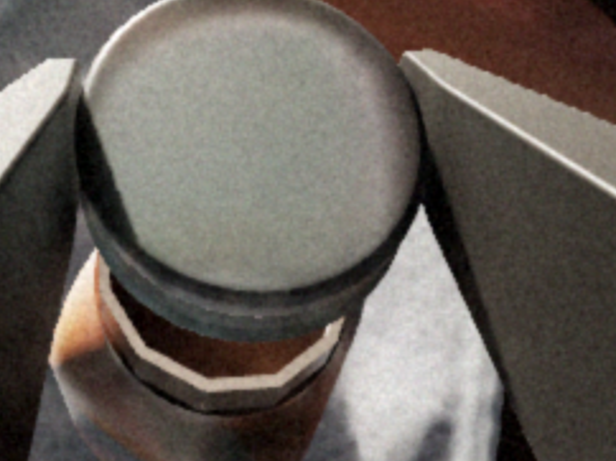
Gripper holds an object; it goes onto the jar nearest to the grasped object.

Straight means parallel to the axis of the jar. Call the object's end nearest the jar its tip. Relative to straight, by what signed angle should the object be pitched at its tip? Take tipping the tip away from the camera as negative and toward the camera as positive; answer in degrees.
+3°
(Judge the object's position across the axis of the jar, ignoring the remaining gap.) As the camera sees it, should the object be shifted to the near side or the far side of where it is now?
the near side
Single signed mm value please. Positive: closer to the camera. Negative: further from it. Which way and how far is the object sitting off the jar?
-5
